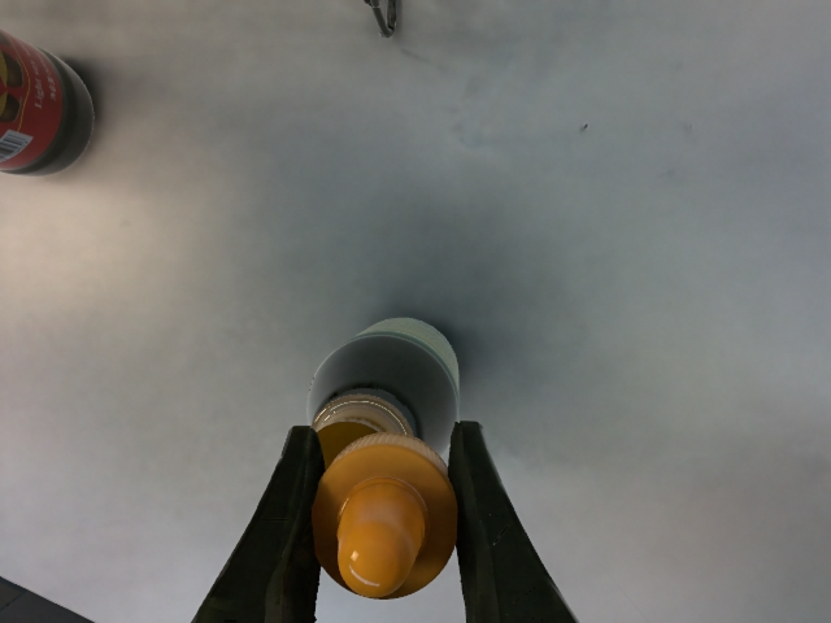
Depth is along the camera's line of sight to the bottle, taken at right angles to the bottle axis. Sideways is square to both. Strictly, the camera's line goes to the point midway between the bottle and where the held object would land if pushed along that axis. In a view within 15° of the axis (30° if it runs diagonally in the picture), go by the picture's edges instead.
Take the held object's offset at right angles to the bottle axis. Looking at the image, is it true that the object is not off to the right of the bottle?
No
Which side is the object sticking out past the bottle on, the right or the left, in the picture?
right
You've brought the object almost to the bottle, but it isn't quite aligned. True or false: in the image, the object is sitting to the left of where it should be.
False
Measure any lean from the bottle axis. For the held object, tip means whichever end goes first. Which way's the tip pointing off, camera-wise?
Away from the camera.
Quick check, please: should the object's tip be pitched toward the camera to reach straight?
Yes
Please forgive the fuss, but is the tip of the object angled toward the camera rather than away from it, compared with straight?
No
